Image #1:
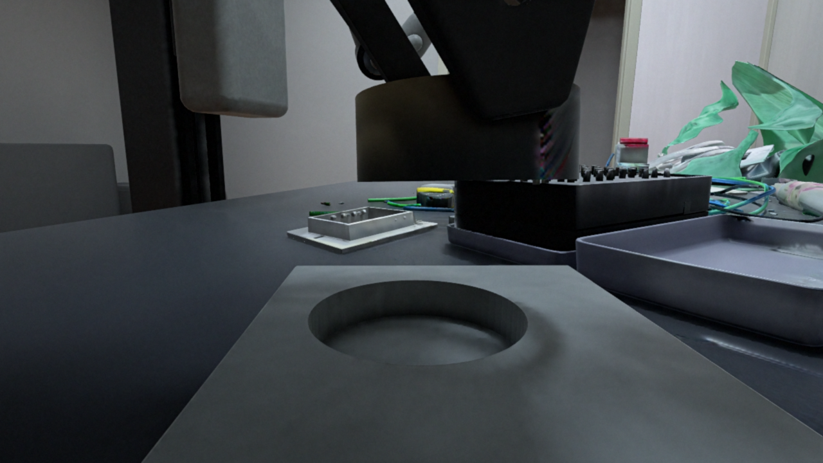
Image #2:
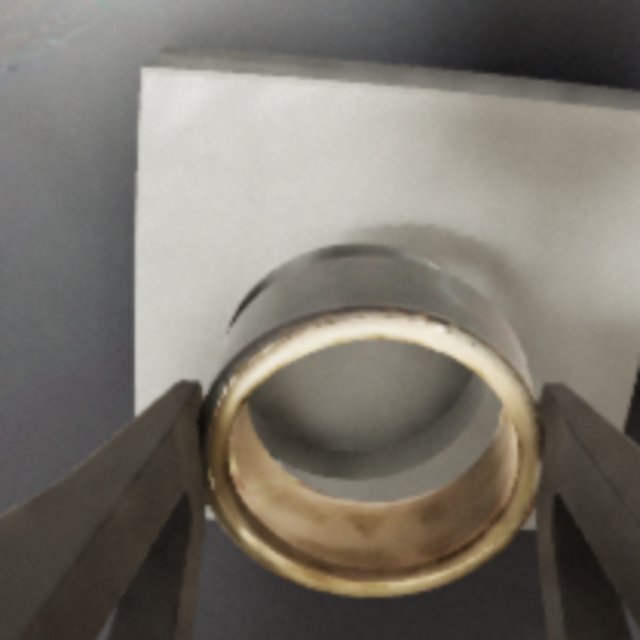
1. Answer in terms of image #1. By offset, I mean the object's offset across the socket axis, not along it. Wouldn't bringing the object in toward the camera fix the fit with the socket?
Yes
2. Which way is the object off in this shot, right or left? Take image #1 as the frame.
It's off to the right.
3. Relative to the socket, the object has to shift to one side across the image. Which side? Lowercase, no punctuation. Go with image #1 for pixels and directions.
left
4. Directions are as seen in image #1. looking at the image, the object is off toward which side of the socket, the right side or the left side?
the right side
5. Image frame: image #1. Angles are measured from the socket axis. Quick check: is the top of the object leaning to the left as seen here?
Yes.
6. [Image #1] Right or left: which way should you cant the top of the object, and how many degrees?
Right, 2 degrees
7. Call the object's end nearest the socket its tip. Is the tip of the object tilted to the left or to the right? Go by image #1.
The tip is tilted to the right.
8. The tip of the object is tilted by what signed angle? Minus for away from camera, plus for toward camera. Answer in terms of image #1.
+4°
